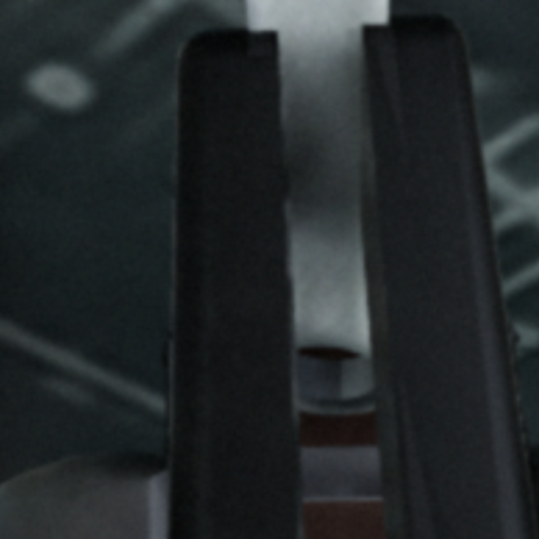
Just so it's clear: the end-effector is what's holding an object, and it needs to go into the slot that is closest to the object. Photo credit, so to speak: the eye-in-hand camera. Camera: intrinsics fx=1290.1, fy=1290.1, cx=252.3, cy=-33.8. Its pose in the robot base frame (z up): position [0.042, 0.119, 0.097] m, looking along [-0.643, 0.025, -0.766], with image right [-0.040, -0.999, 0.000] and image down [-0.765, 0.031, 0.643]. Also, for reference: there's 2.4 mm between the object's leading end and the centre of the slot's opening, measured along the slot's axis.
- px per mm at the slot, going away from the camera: 10.1

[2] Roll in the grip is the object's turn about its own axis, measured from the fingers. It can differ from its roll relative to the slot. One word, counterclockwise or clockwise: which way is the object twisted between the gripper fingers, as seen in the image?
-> clockwise

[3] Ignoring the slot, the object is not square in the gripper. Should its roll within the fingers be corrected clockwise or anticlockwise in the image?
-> Anticlockwise
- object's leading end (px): (326, 394)
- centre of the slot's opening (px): (324, 473)
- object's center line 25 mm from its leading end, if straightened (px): (325, 230)

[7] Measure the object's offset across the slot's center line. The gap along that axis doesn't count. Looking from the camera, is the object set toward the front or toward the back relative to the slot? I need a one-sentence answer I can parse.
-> It is set toward the back.
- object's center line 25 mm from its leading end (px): (323, 255)

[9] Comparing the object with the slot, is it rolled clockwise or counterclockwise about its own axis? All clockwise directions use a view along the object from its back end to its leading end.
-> clockwise
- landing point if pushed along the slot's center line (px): (326, 408)
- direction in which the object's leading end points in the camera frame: [0.05, 0.70, 0.71]

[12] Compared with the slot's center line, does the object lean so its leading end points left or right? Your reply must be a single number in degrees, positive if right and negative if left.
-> 0

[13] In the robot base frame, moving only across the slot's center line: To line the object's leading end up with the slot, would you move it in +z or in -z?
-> +z

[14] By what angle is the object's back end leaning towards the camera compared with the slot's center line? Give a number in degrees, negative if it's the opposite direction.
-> 6

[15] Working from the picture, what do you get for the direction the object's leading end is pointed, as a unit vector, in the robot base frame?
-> [-1.00, -0.01, -0.10]

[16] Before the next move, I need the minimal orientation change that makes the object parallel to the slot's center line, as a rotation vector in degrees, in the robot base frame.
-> [0, 6, -1]
